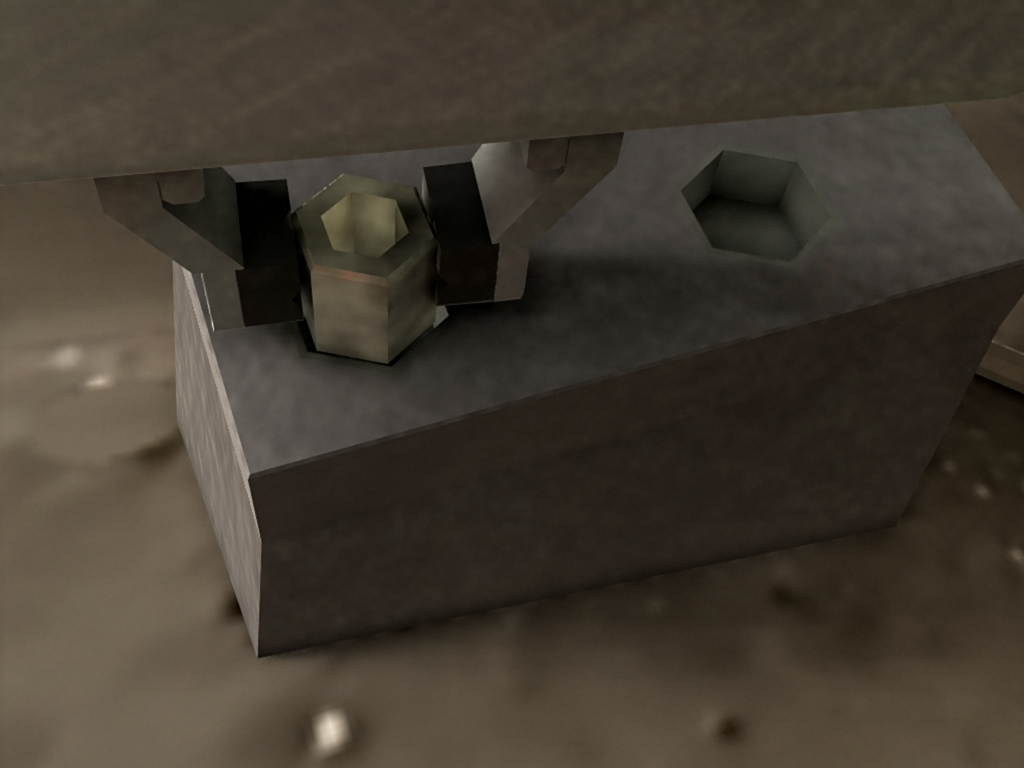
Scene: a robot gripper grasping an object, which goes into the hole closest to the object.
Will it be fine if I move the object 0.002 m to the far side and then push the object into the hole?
Yes. It's already straight, so go ahead.
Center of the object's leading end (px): (366, 308)
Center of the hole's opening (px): (366, 300)
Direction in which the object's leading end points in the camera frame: [-0.09, 0.54, 0.83]
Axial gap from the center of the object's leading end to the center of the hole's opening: 0.001 m
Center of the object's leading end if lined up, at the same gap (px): (366, 298)
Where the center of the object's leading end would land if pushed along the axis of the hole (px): (366, 310)
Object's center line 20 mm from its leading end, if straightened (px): (364, 234)
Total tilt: 1°
